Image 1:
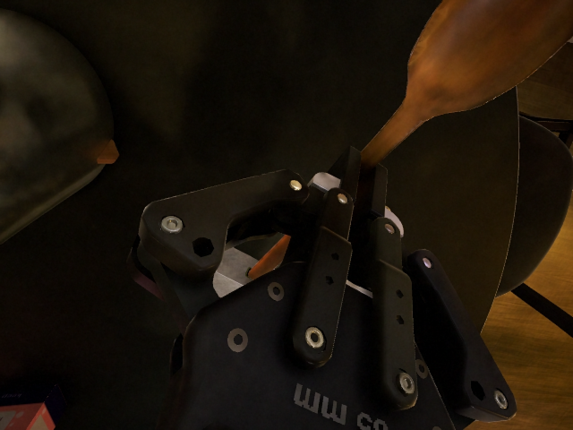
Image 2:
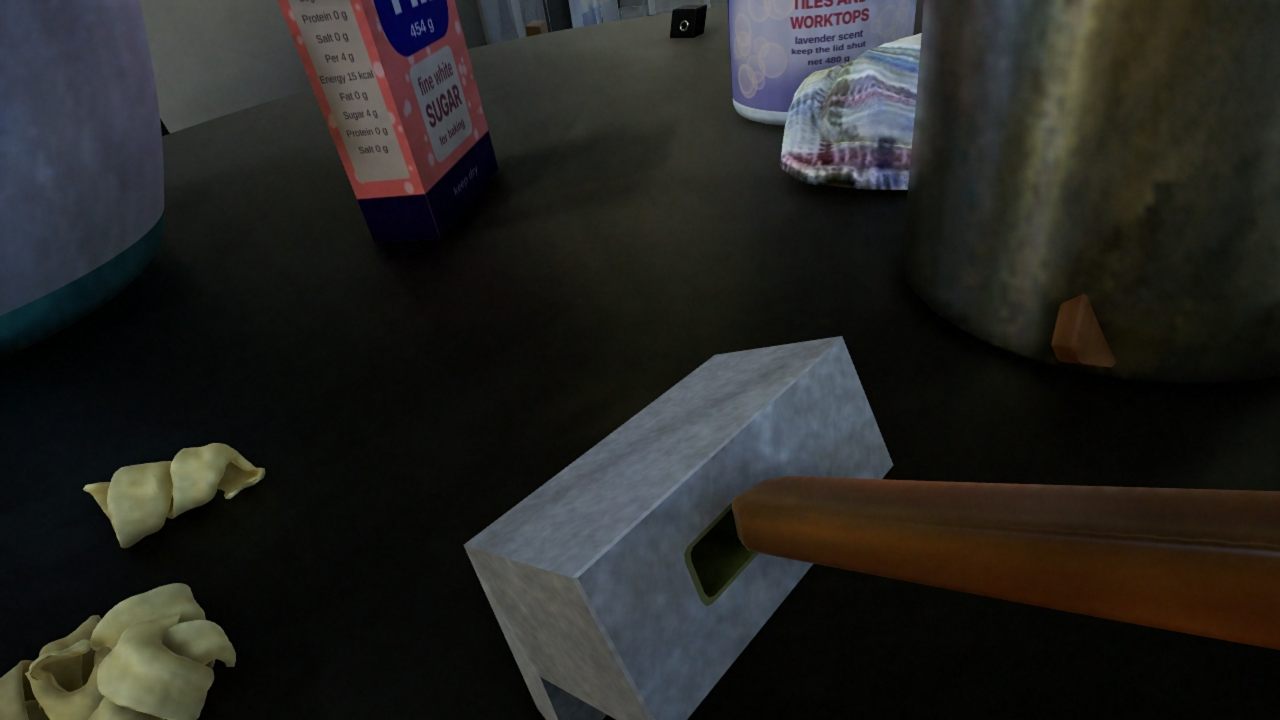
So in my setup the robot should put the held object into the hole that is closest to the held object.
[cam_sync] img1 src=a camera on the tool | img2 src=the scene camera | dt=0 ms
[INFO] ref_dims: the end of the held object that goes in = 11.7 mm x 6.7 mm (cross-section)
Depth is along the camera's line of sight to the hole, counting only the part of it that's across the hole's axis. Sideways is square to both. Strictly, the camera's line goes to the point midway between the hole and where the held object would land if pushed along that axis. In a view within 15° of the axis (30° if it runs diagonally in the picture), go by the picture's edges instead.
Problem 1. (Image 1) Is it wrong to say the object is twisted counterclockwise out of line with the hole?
Yes
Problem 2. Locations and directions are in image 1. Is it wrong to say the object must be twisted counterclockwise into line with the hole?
No
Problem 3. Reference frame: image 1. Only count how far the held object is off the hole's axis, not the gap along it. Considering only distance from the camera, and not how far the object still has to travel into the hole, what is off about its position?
It is too close to the camera
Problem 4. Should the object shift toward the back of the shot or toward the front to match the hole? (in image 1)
Toward the back
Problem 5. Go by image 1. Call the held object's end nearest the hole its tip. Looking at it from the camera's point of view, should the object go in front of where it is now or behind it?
behind
